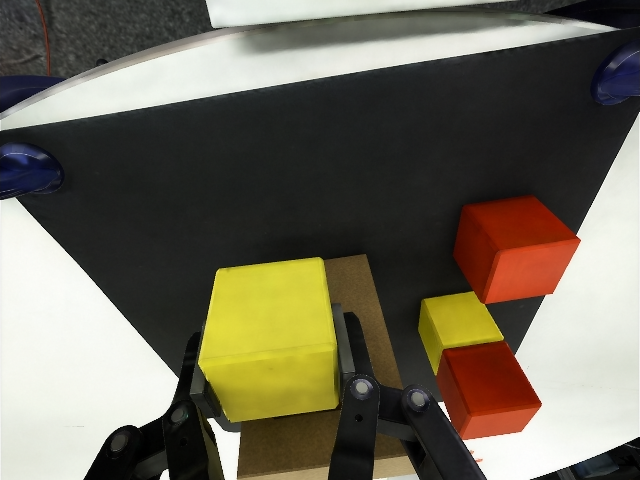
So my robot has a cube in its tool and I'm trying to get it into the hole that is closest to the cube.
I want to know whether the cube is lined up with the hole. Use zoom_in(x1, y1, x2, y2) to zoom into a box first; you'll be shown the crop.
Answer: zoom_in(120, 230, 370, 480)
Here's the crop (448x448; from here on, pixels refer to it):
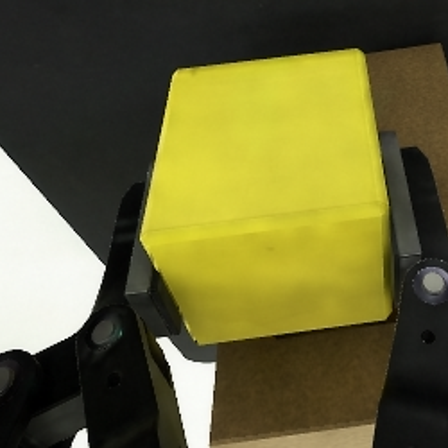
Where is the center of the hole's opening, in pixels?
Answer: [340, 242]
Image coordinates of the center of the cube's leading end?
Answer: [292, 243]
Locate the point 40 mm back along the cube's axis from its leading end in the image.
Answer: [270, 153]
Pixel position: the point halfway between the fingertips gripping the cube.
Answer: [279, 152]
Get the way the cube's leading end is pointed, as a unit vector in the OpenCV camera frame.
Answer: [0.06, 0.77, 0.63]
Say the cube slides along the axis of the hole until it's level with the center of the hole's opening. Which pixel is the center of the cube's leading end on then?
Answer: [306, 280]
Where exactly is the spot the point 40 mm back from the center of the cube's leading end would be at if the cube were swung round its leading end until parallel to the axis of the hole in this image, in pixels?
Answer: [259, 159]
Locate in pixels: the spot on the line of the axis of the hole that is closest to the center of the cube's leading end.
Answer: [329, 203]
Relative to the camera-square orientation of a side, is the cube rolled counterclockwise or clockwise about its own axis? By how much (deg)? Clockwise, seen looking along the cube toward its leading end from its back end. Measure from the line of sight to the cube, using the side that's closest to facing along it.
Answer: Clockwise, 12°
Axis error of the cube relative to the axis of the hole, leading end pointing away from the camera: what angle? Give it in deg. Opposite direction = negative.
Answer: -1
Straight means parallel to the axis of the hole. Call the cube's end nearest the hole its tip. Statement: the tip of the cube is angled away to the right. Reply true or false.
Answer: false
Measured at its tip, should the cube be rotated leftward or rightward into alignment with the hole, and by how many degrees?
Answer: Rightward, 4°
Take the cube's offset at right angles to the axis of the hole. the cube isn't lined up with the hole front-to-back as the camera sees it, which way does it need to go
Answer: back, away from the camera
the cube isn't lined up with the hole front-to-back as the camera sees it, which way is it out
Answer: forward, toward the camera
